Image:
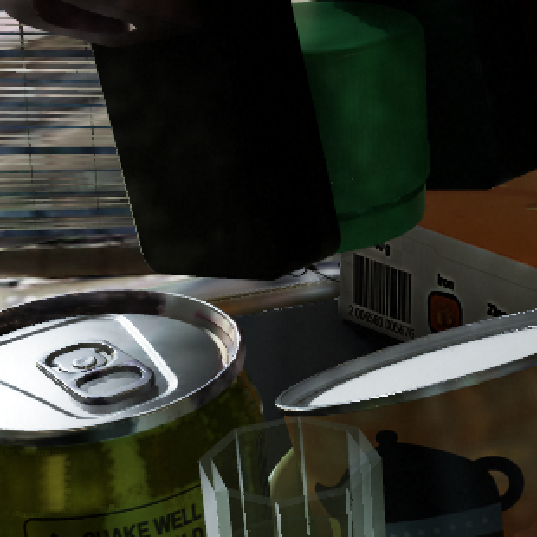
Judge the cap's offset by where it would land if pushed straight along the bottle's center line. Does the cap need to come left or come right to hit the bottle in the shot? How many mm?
Left, 4.0 mm

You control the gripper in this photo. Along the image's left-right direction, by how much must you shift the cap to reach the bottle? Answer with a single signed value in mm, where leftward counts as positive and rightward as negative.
+4.0 mm

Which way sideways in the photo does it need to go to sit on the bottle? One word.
left

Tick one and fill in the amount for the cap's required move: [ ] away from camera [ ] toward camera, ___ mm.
Toward camera, 4.4 mm
